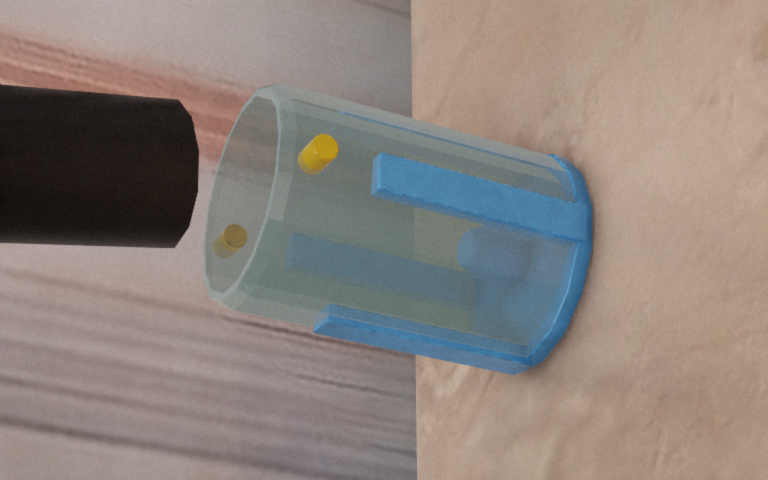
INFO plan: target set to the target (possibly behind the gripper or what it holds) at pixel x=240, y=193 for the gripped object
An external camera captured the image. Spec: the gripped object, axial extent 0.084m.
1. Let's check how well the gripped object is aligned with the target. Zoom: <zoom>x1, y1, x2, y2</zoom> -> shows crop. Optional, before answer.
<zoom>0, 0, 450, 450</zoom>
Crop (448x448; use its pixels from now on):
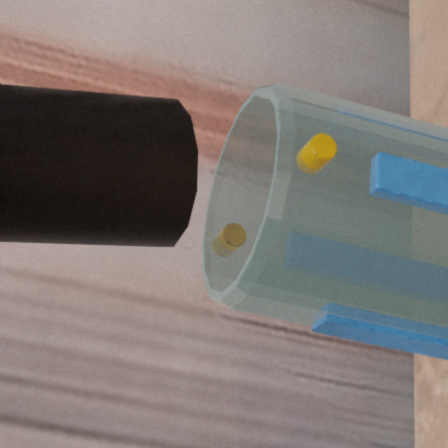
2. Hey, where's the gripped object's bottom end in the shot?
(169, 173)
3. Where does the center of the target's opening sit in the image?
(239, 192)
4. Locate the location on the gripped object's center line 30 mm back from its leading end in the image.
(34, 166)
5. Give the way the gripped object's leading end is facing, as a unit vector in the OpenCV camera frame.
[0.87, 0.03, 0.50]
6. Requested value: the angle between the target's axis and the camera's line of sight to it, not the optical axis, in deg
74°
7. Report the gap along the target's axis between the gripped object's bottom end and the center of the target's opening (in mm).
17 mm
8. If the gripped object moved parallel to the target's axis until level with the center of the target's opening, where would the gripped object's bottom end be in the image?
(243, 191)
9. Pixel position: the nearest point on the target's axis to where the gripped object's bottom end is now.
(165, 174)
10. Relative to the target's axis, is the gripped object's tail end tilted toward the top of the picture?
No
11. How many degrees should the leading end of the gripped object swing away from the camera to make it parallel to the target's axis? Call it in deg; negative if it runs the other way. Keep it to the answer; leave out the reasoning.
-9
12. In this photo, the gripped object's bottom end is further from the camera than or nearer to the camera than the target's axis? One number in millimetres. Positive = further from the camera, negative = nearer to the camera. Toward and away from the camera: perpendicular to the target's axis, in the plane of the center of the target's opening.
-4
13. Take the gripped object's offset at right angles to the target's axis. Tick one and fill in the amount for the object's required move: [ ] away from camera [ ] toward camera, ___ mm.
Away from camera, 4 mm
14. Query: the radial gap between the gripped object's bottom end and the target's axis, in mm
4 mm
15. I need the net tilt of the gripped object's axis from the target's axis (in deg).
13°
